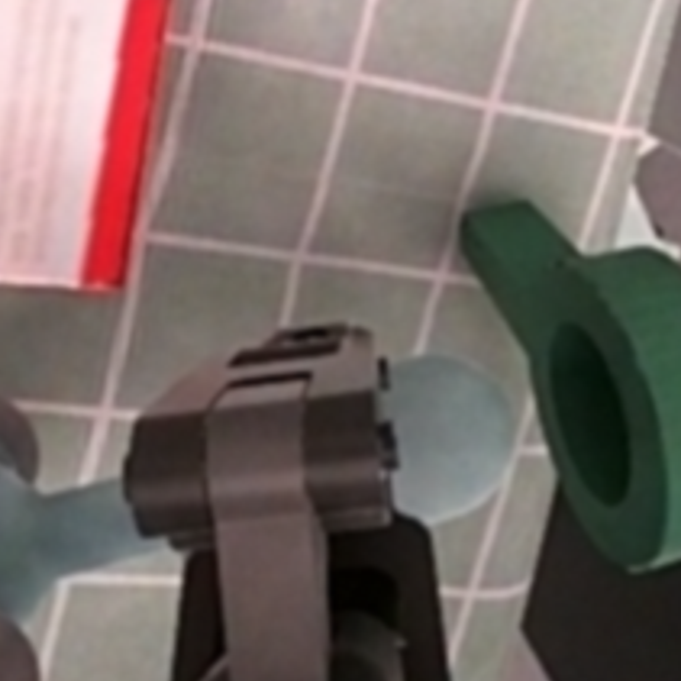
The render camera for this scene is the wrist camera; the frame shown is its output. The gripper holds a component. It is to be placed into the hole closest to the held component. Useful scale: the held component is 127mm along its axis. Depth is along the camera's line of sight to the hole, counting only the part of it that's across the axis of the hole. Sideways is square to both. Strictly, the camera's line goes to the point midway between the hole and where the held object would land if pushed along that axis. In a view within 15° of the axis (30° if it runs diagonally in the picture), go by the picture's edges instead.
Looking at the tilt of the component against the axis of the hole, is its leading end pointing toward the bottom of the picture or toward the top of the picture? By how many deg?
0.2° up

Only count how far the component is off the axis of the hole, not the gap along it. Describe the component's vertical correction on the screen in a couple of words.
Move it down

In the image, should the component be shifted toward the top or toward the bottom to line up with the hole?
Toward the bottom

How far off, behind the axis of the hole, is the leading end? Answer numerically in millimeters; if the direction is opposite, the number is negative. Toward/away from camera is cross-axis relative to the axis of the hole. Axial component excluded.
4.6

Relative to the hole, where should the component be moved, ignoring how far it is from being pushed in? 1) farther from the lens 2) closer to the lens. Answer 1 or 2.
2

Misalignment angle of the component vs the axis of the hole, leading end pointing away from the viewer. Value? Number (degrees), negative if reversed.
0.8

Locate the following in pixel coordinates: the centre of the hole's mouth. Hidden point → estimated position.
[586, 412]

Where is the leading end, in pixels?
[511, 414]

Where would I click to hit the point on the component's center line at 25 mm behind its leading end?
[394, 444]

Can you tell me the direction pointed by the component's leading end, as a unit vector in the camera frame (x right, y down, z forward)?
[0.95, -0.16, 0.28]

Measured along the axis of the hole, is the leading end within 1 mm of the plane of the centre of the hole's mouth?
no

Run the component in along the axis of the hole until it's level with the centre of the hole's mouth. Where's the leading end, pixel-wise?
[574, 398]

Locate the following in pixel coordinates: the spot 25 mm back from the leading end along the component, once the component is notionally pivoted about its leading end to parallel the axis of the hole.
[394, 443]
